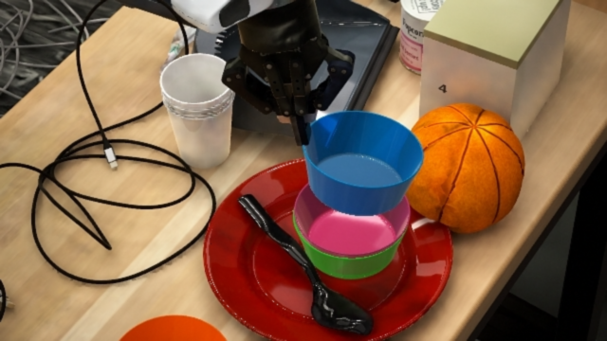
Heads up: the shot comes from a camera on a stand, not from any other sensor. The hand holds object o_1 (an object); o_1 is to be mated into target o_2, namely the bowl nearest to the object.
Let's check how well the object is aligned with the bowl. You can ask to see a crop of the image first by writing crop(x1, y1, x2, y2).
crop(210, 91, 460, 341)
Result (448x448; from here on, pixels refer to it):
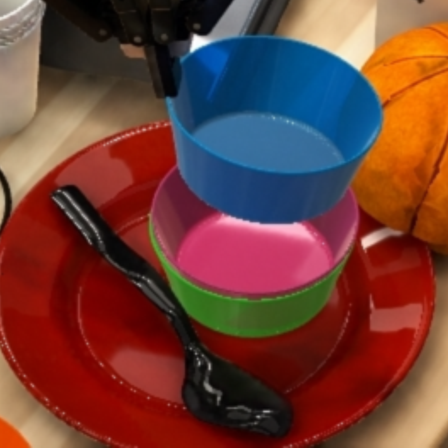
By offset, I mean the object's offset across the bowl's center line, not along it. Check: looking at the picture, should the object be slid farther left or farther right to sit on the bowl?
Farther left
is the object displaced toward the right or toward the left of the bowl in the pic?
toward the right
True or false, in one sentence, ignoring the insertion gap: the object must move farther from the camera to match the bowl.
True, it must move farther from the camera.
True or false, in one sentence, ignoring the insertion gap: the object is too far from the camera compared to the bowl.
False, it is not too far from the camera.
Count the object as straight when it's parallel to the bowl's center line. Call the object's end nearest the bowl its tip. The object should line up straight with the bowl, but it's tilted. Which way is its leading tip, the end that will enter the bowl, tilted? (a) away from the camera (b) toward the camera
b
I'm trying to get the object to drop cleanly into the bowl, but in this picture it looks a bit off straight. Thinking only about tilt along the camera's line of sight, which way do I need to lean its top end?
Toward the camera
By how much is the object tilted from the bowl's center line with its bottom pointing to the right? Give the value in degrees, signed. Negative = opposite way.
-7
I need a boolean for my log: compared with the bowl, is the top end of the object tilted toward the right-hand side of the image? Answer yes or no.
yes
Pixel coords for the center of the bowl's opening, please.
(255, 214)
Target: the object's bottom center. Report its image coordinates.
(262, 169)
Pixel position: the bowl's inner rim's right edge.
(356, 215)
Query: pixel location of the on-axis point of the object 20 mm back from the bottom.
(267, 142)
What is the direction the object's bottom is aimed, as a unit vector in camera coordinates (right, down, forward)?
[-0.11, 0.77, 0.63]
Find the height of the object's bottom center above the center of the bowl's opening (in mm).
50.6
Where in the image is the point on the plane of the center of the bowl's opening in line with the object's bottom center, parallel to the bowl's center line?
(262, 229)
